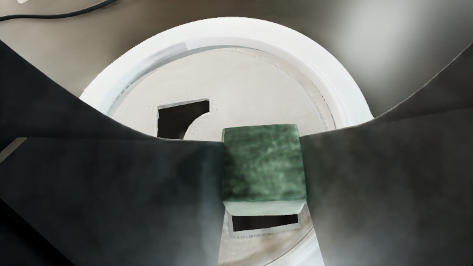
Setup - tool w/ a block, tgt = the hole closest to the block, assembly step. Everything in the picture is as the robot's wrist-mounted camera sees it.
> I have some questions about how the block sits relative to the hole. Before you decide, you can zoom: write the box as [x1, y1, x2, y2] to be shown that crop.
[160, 96, 330, 266]
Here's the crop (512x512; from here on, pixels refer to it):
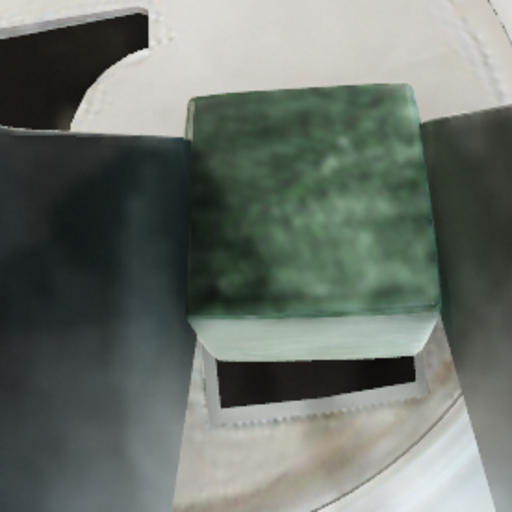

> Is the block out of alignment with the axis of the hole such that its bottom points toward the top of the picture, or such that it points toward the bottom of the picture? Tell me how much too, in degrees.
Down, 1°

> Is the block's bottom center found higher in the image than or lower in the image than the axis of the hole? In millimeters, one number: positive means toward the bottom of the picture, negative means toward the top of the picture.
-3.1

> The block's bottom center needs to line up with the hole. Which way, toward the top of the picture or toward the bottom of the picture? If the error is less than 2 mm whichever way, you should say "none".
Down

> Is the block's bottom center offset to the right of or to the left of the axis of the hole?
Right

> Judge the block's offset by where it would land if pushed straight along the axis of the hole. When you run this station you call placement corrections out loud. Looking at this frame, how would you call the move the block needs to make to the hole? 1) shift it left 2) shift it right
1

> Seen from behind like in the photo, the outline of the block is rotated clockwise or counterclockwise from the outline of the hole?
clockwise

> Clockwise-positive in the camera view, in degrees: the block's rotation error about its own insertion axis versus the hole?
8°

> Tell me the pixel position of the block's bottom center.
(310, 261)

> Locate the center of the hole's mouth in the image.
(302, 306)

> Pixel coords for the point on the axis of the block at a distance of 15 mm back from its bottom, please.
(307, 230)

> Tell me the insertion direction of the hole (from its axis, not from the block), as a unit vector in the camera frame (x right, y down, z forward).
[0.11, 0.43, 0.90]

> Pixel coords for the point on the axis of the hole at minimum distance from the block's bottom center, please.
(300, 282)
